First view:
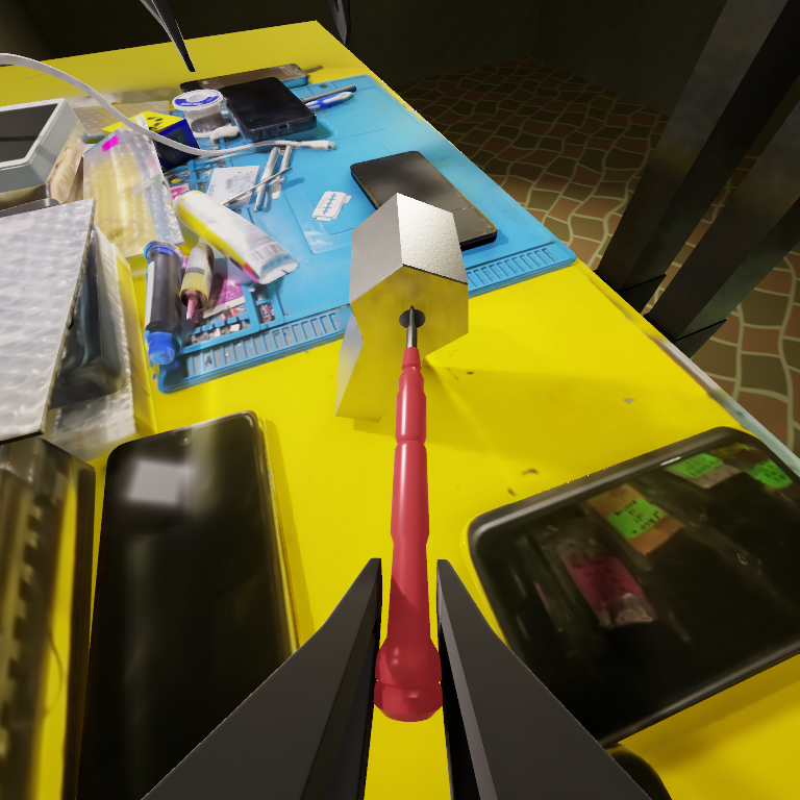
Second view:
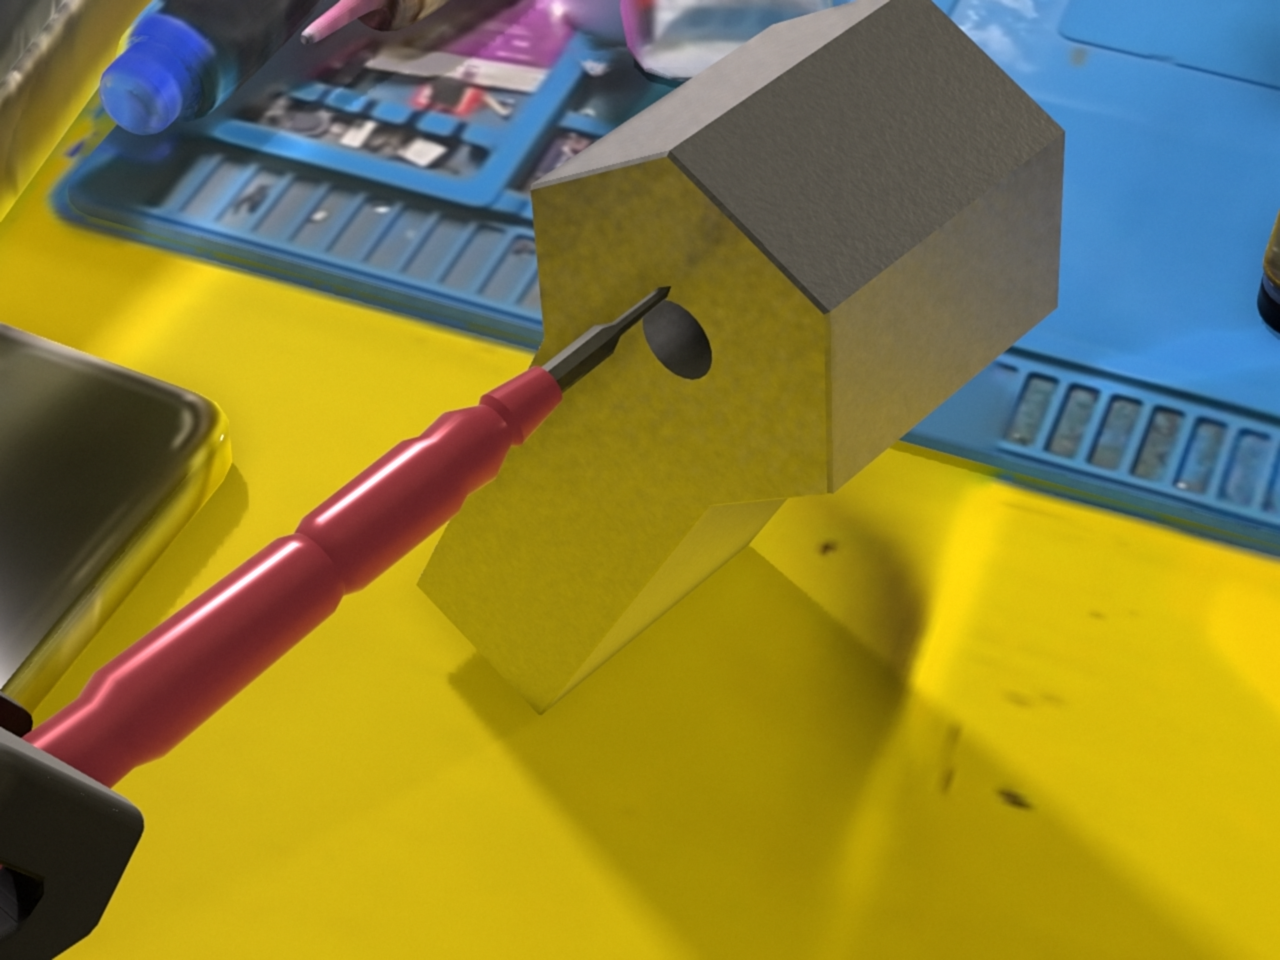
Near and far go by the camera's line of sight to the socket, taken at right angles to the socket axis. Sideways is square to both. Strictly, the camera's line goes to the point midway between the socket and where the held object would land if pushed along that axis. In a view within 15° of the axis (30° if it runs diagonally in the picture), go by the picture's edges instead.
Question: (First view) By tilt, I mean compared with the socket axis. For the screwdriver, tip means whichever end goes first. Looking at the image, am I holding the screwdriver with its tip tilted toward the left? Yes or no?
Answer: No
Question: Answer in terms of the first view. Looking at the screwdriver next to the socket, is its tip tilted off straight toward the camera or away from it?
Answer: Its tip is tilted off toward the camera.
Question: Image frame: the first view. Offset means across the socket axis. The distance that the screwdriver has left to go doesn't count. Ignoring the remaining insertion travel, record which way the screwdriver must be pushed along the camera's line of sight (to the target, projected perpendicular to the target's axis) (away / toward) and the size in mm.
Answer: Away, 9 mm
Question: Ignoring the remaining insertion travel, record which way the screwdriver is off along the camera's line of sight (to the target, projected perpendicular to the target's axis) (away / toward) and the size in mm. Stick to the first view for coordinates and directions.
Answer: Toward, 9 mm
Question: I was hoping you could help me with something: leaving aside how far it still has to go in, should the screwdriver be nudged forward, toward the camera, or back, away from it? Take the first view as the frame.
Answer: back
